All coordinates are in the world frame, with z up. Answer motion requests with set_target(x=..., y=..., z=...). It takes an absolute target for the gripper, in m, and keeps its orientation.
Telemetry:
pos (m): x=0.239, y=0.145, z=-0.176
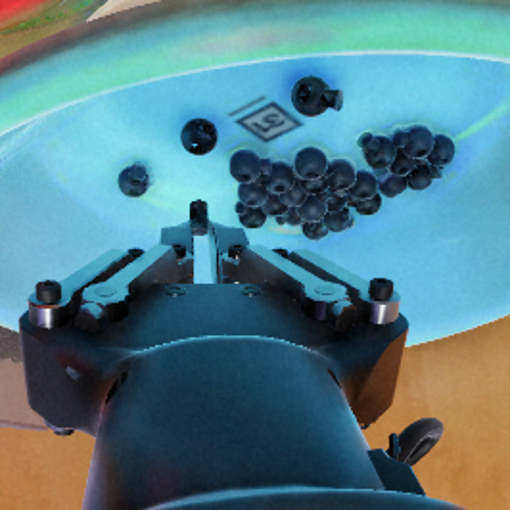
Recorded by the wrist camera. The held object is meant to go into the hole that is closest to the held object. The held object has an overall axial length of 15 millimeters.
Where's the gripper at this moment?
x=0.239, y=0.145, z=-0.176
